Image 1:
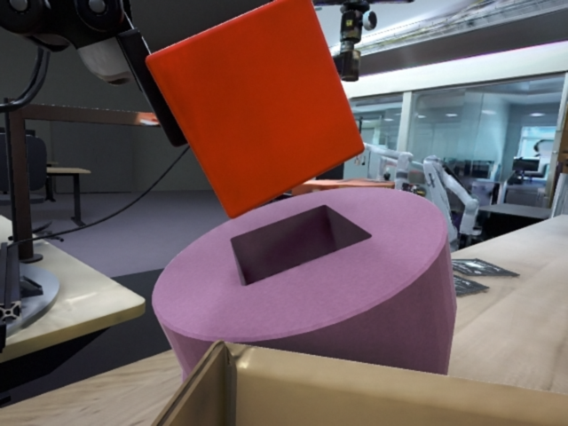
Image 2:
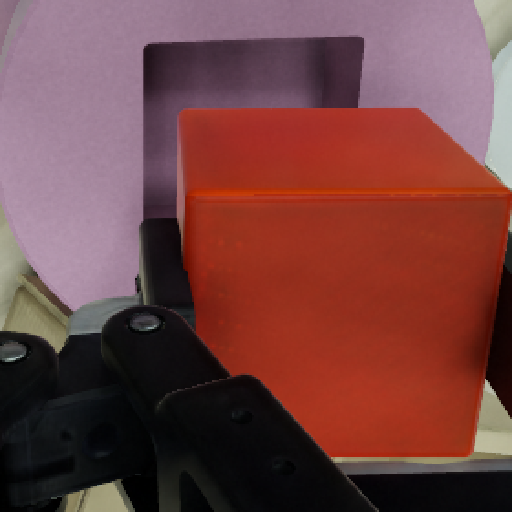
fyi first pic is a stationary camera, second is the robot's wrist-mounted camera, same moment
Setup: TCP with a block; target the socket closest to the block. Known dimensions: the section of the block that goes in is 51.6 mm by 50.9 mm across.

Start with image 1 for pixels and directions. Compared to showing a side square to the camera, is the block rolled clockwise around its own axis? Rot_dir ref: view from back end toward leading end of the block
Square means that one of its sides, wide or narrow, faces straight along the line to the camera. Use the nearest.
No
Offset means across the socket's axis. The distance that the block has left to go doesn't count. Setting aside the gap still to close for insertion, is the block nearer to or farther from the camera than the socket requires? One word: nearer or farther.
nearer
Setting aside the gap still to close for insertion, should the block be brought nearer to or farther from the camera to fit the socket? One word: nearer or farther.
farther
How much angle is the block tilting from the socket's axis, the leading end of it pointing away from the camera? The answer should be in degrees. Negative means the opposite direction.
-1
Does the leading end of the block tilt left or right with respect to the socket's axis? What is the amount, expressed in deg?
Right, 9°
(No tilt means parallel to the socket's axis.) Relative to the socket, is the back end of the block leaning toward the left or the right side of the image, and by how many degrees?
Toward the left side, 9 degrees
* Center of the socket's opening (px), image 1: [291, 237]
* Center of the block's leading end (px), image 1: [283, 176]
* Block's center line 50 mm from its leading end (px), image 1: [225, 50]
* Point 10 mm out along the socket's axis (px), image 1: [285, 217]
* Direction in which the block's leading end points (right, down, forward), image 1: [0.41, 0.86, 0.30]
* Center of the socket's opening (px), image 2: [250, 146]
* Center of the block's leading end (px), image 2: [292, 218]
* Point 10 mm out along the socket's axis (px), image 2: [260, 159]
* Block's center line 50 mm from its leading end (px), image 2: [333, 330]
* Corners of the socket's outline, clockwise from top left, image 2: [141, 43], [365, 35], [346, 236], [143, 249]
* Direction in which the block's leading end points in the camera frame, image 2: [0.02, -0.37, 0.93]
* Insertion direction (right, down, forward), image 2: [-0.13, -0.40, 0.91]
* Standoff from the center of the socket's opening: 29 mm
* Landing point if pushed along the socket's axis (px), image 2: [260, 171]
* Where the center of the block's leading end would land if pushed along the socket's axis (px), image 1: [302, 240]
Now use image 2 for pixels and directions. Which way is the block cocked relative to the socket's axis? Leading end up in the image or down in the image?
Down
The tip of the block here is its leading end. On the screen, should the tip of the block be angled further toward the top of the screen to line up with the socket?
Yes
